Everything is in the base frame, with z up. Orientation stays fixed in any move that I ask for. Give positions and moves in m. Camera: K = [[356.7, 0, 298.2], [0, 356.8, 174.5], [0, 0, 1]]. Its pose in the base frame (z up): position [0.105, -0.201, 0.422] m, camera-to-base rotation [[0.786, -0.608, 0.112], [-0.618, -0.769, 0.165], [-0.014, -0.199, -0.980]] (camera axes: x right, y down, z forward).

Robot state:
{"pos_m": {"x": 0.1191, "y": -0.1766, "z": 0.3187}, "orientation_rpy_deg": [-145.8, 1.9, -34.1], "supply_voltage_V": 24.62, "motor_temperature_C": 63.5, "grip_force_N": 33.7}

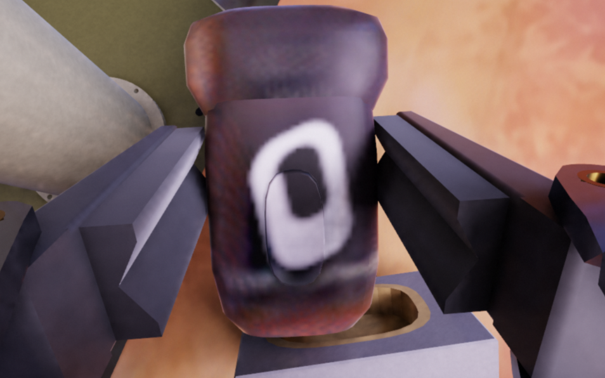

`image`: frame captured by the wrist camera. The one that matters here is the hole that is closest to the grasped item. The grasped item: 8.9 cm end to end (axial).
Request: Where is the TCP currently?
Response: {"x": 0.1191, "y": -0.1766, "z": 0.3187}
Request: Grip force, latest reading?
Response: 33.7 N
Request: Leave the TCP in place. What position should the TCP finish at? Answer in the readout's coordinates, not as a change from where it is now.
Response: {"x": 0.1191, "y": -0.1766, "z": 0.3187}
